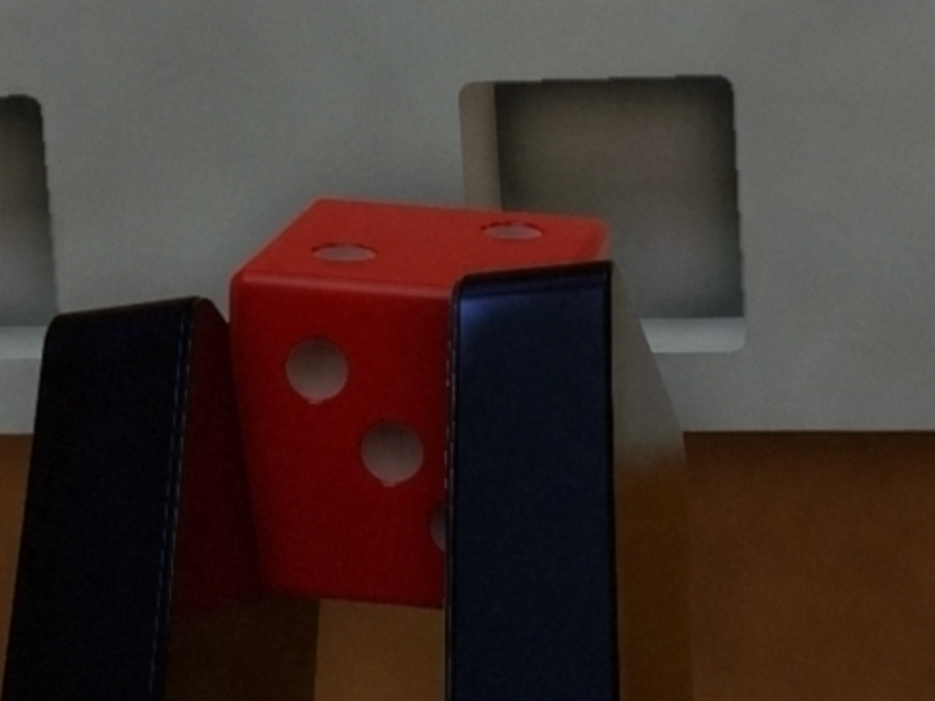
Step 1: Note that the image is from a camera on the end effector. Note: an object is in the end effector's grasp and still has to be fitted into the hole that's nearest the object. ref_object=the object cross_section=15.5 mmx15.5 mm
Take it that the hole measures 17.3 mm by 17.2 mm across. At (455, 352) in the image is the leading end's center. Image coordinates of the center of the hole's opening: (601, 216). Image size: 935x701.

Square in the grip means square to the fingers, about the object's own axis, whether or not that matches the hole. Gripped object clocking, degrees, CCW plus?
-9.6°

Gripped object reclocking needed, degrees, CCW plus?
+9.6°

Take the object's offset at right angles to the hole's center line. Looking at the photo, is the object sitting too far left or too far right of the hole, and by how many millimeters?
Too far left, 1.9 mm

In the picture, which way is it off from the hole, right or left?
left

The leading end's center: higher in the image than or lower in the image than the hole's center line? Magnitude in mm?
Lower, 1.5 mm

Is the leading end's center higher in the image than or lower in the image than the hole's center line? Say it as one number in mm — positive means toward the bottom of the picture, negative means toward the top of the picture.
+1.5

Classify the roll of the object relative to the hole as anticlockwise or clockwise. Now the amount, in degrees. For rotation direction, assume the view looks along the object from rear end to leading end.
Clockwise, 6.2 deg

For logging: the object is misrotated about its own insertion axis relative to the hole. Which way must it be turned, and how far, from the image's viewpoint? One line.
counterclockwise 6.2 degrees

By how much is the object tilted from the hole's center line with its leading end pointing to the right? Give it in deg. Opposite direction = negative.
-2.8

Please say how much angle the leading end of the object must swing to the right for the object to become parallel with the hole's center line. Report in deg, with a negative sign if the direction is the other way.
+2.8

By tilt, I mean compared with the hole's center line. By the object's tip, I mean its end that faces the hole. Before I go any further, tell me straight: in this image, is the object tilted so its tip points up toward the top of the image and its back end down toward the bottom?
Yes

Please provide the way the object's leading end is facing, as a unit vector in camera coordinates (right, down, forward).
[0.13, -0.18, 0.98]

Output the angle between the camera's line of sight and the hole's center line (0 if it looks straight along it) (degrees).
15.6 deg

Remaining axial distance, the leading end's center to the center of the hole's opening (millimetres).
29.1 mm

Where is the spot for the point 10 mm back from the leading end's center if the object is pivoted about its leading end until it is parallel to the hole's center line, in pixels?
(403, 402)

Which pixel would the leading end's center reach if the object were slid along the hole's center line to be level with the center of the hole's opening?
(571, 239)

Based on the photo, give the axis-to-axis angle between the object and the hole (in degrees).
3.8 deg
